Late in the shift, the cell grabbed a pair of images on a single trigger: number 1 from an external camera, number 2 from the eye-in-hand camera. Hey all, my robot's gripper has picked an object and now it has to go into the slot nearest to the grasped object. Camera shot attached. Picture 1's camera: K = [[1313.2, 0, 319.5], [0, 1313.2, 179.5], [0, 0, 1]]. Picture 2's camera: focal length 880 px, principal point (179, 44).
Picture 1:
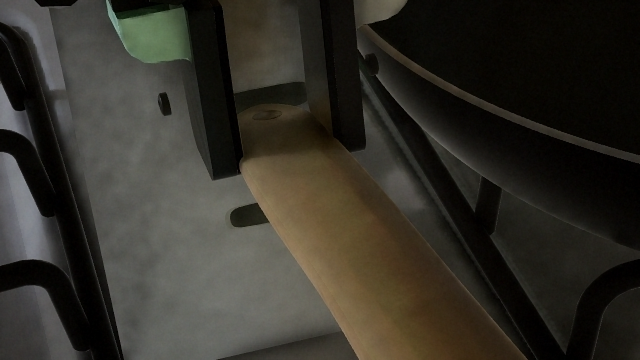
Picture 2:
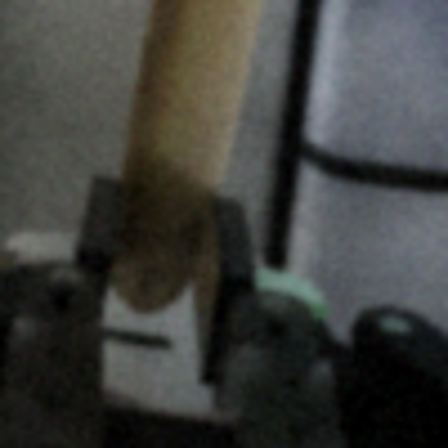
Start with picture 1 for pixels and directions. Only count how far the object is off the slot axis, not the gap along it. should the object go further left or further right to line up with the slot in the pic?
further right
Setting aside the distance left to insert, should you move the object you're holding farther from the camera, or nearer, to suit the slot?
Farther
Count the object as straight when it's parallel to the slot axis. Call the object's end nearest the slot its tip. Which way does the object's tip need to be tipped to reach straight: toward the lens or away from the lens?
Toward the lens, by 20°.
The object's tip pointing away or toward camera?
away
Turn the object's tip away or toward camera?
toward
